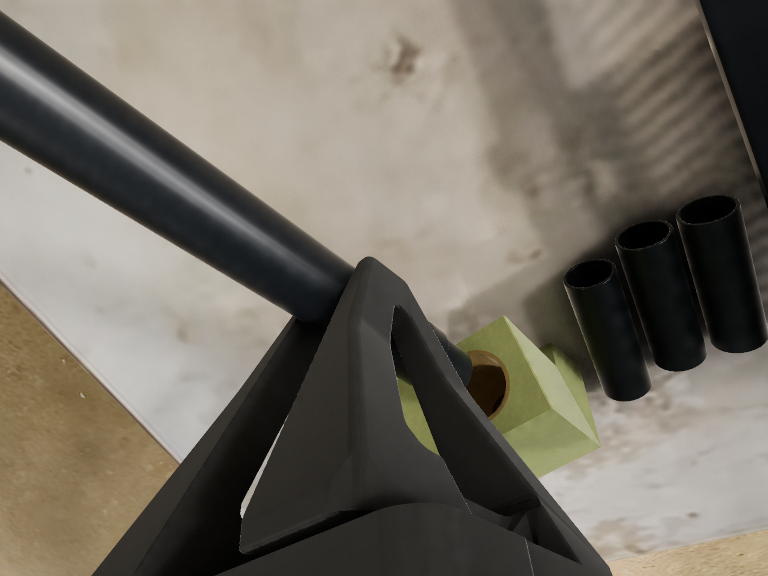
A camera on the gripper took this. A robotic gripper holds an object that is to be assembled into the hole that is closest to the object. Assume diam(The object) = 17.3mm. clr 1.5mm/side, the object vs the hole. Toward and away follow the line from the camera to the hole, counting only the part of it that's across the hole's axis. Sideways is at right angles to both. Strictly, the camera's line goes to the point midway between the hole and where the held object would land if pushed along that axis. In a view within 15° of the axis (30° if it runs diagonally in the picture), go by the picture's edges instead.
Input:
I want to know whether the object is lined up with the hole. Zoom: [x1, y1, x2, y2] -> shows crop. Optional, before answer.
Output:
[290, 190, 550, 450]
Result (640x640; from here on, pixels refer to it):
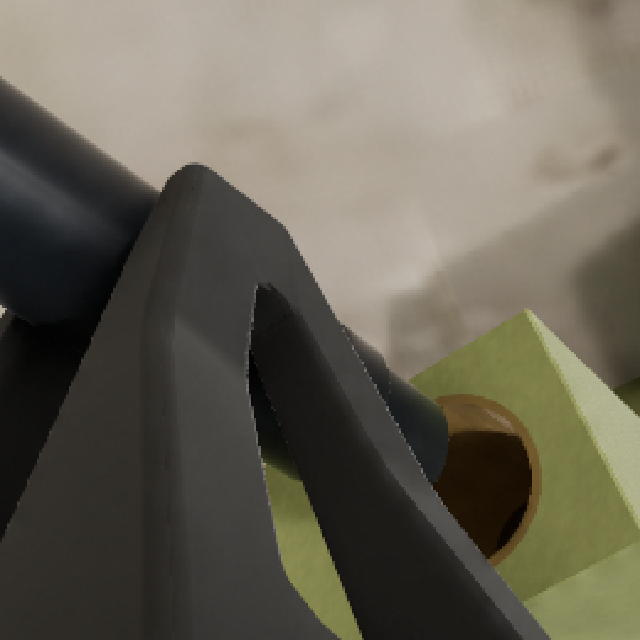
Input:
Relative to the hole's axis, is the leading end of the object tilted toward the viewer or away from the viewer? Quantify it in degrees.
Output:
12° toward
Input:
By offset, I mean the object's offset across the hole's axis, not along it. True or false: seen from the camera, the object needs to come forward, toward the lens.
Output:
True
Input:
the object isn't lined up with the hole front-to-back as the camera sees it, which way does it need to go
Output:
forward, toward the camera
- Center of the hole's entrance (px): (449, 485)
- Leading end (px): (395, 454)
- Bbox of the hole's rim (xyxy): [372, 404, 531, 572]
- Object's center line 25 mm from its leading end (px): (254, 361)
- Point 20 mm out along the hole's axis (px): (370, 433)
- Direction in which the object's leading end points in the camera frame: [0.66, 0.48, 0.57]
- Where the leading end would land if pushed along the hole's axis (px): (421, 470)
